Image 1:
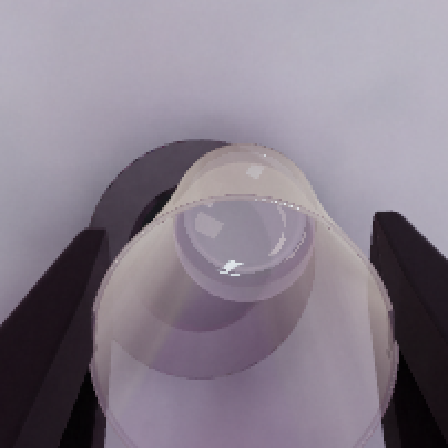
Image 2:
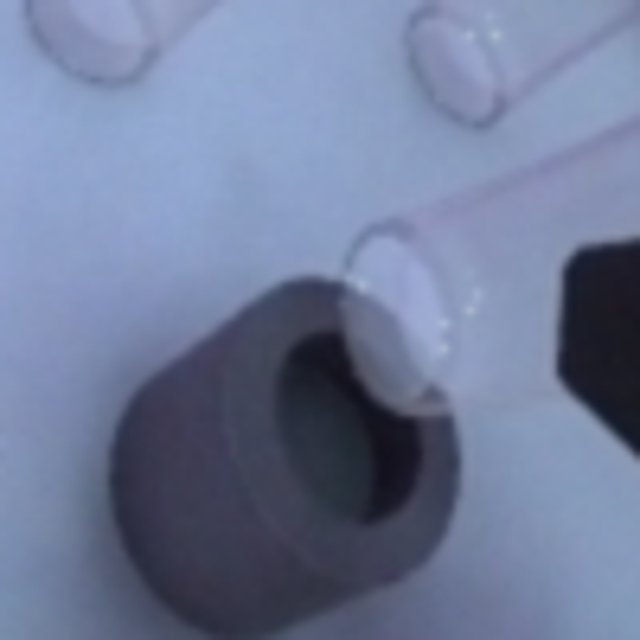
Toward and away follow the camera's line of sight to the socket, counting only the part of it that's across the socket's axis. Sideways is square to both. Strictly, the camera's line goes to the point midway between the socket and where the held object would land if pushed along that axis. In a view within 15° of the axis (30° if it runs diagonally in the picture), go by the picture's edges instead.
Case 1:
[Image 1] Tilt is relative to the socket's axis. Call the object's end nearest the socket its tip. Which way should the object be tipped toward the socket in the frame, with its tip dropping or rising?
dropping
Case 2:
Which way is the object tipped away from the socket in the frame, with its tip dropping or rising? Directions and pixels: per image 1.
rising
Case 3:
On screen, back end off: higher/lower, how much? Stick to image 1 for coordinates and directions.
Lower, 16°
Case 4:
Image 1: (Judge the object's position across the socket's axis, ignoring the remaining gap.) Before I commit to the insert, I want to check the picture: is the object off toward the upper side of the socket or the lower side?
It's off toward the upper side in the picture.
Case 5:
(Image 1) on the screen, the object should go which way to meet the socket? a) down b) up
a
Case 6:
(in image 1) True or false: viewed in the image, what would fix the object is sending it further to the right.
False
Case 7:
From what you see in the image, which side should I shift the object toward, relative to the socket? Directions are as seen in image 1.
The left
